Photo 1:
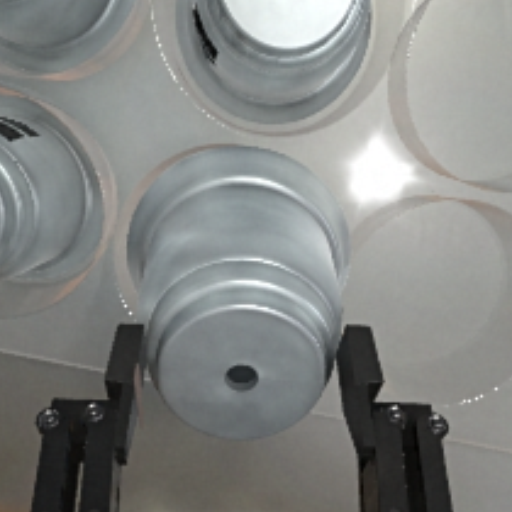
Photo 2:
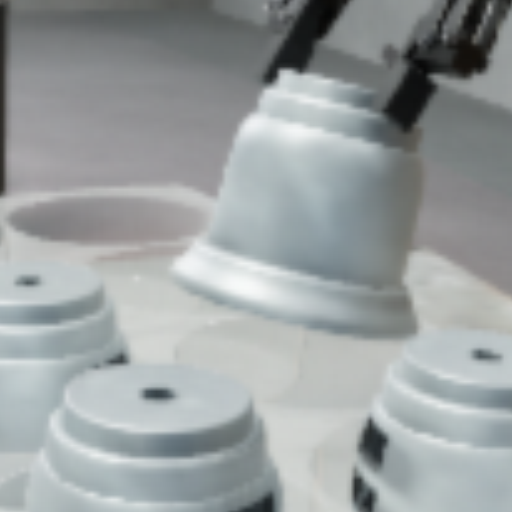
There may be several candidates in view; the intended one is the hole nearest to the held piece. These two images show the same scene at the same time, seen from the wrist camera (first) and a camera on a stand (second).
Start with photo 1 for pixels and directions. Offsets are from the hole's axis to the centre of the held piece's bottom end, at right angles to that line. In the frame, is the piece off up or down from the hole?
up

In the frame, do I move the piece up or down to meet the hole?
down

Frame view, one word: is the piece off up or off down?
up

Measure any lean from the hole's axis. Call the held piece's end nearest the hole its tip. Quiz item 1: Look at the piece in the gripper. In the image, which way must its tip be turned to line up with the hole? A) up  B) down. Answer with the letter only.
B

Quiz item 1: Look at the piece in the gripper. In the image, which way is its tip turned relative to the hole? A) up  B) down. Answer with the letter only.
A

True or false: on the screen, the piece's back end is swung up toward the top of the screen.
False

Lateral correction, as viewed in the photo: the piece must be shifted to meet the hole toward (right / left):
Left

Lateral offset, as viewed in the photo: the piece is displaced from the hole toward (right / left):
Right

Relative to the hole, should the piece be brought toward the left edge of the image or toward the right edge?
It should be brought toward the left edge.
